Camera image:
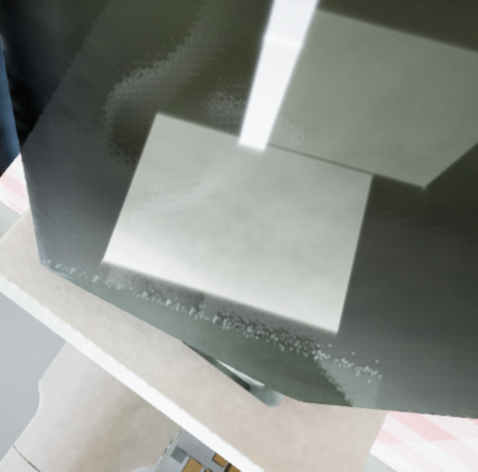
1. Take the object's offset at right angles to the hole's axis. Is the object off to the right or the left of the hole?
It's off to the left.
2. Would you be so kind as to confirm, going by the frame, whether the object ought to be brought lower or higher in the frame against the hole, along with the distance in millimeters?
Higher, 3.4 mm
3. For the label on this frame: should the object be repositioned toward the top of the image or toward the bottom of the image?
Top
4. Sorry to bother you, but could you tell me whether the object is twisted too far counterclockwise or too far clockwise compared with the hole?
Counterclockwise
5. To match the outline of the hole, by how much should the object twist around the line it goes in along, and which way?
Clockwise, 9°.
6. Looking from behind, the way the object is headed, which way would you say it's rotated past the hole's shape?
Counterclockwise.
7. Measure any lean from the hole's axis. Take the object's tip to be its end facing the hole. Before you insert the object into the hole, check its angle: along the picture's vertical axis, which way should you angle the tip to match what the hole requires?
Down
